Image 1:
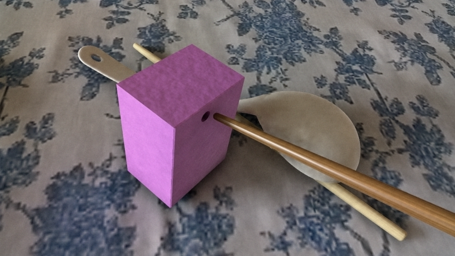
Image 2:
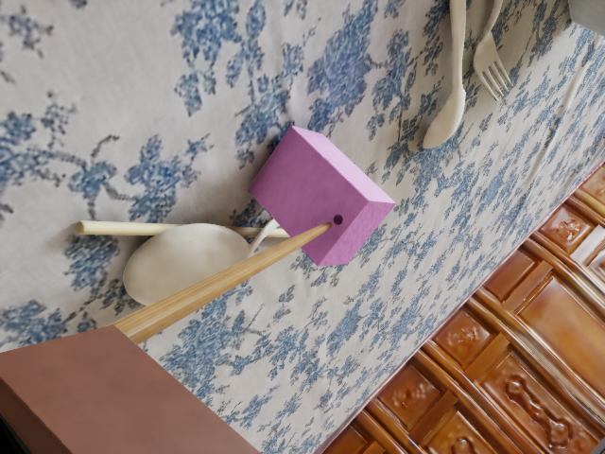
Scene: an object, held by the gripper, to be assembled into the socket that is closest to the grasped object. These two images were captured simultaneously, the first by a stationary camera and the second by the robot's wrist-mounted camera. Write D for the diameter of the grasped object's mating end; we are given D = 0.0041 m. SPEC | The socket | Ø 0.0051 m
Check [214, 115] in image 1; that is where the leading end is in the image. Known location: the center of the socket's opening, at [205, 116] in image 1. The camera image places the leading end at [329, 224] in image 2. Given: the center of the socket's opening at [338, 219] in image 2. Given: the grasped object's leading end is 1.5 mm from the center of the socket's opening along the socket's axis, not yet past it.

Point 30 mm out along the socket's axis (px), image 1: [266, 159]
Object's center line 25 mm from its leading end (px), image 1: [264, 138]
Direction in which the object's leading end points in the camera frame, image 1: [-0.76, -0.36, 0.55]
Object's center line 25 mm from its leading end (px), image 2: [314, 232]
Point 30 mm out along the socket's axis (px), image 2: [304, 218]
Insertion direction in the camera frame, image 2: [0.54, 0.01, 0.84]
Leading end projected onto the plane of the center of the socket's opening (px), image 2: [331, 224]
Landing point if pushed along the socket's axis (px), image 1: [212, 113]
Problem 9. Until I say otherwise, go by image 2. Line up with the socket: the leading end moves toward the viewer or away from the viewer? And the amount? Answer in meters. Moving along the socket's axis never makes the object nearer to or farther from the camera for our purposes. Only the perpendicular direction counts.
0.0037 m toward
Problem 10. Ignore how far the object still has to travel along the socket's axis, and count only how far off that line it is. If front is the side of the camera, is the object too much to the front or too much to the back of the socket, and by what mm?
Too much to the back, 3.7 mm.
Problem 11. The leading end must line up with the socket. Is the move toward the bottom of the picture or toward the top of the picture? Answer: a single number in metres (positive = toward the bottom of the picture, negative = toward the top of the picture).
-0.0024
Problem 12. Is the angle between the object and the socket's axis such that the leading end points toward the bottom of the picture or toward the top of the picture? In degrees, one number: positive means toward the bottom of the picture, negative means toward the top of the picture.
-9
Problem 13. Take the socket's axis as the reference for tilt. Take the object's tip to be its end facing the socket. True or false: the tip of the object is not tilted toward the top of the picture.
False
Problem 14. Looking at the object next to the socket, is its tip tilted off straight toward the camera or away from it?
Its tip is tilted off away from the camera.
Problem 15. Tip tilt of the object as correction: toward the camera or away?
As correction, the tip should be tilted 14° toward the camera.
